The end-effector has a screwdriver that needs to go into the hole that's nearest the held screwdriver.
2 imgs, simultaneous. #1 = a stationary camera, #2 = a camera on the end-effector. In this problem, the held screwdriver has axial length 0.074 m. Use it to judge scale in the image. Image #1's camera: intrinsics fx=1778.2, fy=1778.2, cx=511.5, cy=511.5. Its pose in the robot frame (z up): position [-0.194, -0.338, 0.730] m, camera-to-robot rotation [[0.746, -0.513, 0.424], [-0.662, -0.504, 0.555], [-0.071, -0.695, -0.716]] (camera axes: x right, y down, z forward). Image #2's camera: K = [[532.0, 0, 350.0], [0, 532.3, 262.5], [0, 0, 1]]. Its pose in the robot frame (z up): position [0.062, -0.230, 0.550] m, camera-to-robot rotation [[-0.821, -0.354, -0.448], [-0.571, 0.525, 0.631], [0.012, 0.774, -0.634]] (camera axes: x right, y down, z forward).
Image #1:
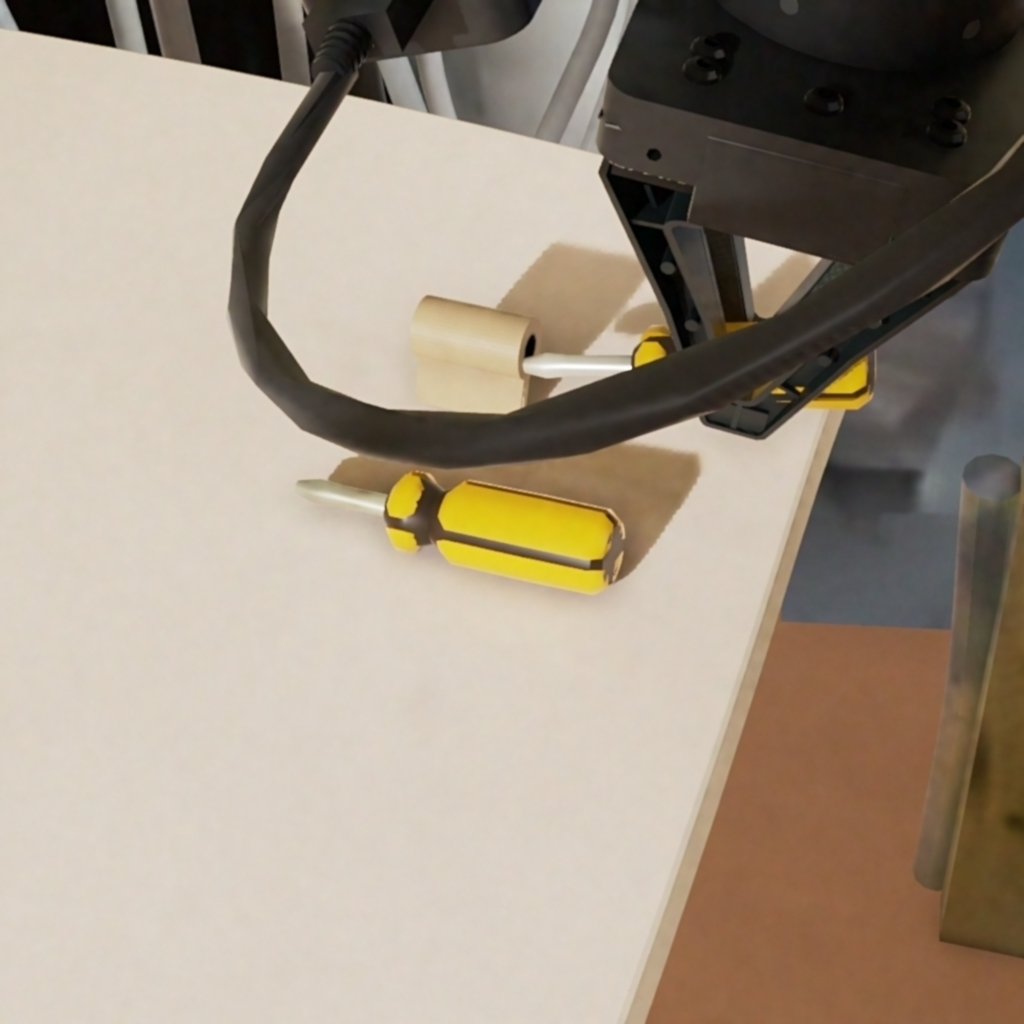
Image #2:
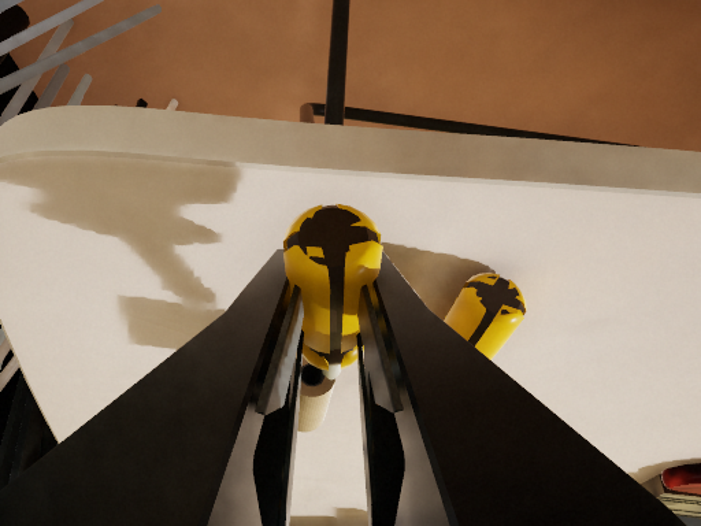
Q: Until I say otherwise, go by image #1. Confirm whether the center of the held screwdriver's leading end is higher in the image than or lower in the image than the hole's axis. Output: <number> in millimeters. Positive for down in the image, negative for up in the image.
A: 4
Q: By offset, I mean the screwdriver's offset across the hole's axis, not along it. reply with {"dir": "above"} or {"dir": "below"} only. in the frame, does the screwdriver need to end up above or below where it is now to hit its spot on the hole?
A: {"dir": "above"}
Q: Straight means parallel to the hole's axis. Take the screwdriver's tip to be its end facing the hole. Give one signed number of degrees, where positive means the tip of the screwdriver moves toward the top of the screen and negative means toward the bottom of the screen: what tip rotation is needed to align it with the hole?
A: 12
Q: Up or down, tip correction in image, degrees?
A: Up 12°
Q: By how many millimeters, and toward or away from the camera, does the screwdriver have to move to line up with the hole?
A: 4 mm away from the camera.
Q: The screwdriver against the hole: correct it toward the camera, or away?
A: away
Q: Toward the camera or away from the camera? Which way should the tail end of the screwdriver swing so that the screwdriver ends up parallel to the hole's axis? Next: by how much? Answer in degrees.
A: away, 1°
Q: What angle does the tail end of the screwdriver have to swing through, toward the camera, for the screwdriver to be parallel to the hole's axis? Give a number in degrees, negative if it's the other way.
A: -1
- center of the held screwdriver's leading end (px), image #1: [525, 365]
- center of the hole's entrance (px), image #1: [530, 349]
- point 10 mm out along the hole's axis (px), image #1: [573, 358]
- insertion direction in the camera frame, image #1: [-0.92, -0.23, 0.31]
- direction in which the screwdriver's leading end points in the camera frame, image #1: [-0.94, -0.03, 0.35]
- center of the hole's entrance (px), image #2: [312, 374]
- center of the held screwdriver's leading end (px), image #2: [331, 374]
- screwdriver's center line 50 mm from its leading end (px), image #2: [331, 298]
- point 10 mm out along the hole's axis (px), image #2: [315, 357]
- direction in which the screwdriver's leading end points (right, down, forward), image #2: [-0.03, 0.50, 0.87]
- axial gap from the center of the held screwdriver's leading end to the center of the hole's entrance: 1 mm
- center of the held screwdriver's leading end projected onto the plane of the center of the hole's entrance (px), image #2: [330, 376]
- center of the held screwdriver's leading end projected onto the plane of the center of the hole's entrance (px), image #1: [520, 364]
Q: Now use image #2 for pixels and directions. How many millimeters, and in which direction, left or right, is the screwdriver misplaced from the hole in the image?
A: 5 mm, right
